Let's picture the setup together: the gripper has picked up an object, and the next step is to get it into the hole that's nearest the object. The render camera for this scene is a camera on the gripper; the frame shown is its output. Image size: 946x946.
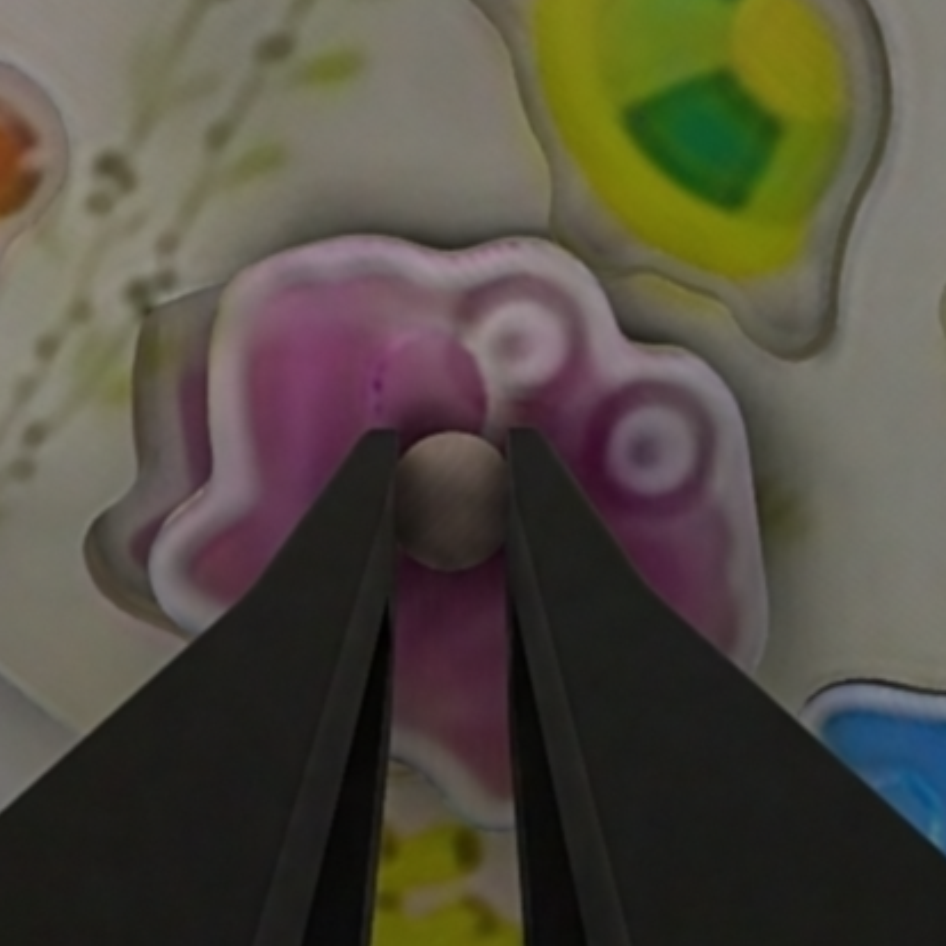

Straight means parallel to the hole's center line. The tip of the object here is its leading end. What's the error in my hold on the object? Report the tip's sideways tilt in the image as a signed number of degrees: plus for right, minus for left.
-2°

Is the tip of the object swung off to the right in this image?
No.

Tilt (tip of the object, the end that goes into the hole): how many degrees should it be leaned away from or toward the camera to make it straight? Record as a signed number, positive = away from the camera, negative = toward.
-10°

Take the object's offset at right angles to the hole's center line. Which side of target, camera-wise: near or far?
Near.

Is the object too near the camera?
Yes

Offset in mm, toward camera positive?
9 mm

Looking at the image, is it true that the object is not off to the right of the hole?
No

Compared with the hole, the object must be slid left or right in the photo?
Left
